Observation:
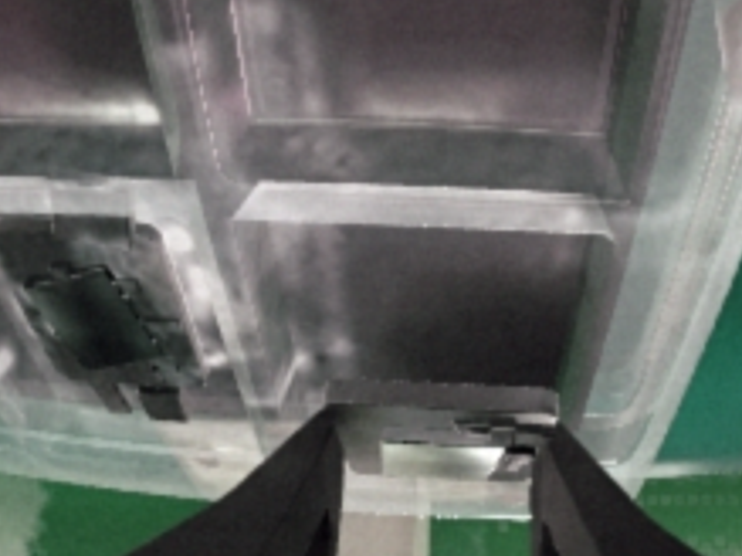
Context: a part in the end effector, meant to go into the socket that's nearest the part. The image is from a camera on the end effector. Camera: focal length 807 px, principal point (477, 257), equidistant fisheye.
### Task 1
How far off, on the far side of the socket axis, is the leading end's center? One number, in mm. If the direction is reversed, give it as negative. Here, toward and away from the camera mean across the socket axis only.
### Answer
1.9

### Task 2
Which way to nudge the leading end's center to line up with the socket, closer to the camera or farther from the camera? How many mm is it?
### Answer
closer, 1.9 mm

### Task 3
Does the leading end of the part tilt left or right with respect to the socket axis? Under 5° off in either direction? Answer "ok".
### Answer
ok

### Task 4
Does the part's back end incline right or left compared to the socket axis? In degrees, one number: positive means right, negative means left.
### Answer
0

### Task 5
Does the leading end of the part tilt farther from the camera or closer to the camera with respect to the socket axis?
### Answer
closer

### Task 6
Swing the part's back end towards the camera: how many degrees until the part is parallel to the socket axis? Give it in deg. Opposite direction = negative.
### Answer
14
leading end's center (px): (440, 427)
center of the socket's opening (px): (424, 386)
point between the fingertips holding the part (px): (438, 448)
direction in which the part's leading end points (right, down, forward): [0.03, -0.88, 0.48]
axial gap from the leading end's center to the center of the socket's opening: 5.7 mm
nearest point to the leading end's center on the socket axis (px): (423, 419)
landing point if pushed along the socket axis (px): (442, 394)
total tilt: 14°
